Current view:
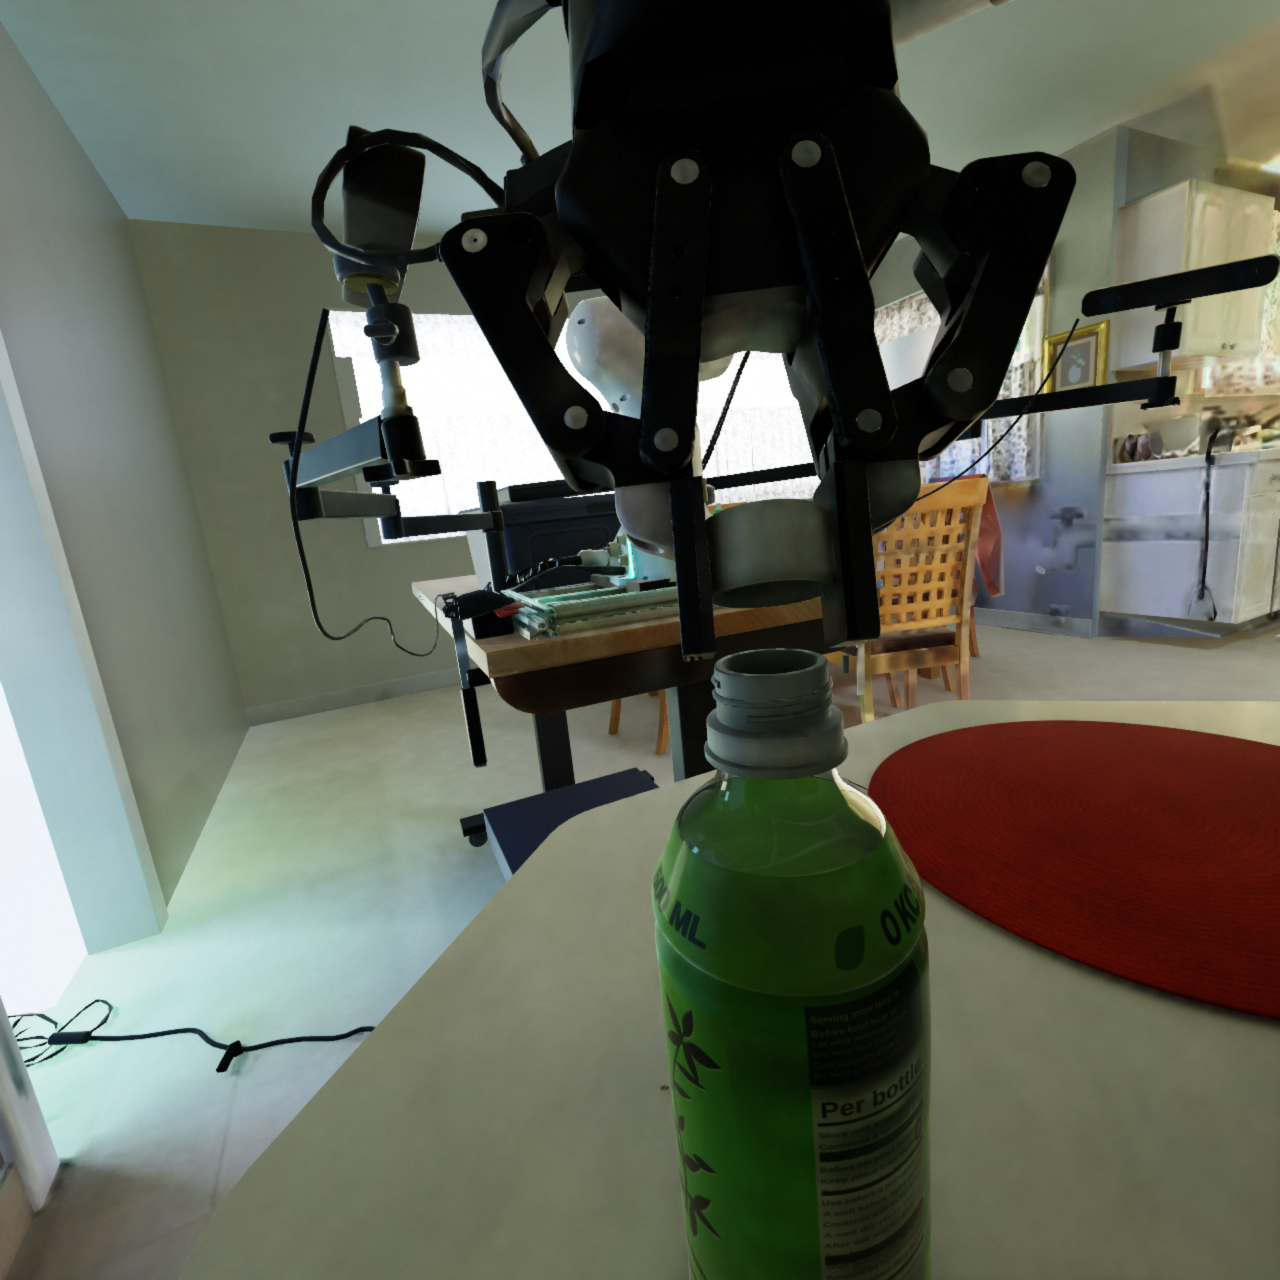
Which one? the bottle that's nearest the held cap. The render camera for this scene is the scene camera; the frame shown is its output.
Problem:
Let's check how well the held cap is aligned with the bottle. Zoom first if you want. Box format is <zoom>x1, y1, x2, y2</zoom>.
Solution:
<zoom>640, 500, 910, 770</zoom>
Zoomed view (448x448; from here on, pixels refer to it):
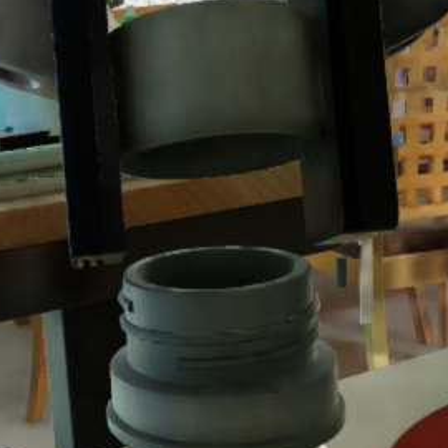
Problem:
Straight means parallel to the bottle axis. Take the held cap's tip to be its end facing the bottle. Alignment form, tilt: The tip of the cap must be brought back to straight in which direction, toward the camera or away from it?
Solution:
The tip must be brought back 21° away from the camera.
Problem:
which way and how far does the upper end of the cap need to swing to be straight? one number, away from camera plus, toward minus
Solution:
-21°
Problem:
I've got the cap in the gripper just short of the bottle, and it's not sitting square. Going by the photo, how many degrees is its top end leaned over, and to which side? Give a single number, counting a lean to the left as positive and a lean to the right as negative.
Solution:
2°
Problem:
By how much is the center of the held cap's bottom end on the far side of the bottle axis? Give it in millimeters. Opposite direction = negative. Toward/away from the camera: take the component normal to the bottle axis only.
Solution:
+0.4
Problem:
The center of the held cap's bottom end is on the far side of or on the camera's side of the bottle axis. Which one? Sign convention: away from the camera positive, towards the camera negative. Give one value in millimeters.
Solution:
+0.4
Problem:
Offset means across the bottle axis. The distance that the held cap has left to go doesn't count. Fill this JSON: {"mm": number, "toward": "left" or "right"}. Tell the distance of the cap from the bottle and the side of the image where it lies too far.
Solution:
{"mm": 0.9, "toward": "right"}
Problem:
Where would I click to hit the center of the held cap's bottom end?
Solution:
(216, 158)
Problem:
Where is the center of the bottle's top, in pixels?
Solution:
(215, 267)
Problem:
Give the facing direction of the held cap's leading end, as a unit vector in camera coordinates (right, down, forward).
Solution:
[0.07, 0.99, -0.16]
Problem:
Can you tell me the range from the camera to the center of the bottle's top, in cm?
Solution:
14.5 cm
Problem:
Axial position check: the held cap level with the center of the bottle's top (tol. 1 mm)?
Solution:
No
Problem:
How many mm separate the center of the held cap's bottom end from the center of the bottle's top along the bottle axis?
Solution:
15.0 mm
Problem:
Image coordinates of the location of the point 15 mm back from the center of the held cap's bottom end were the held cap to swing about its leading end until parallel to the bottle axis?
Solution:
(209, 45)
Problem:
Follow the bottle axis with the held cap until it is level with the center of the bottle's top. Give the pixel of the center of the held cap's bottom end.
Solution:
(222, 266)
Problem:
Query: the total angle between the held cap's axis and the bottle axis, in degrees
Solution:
21°
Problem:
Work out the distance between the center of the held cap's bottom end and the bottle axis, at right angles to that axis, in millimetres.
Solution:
1.0 mm
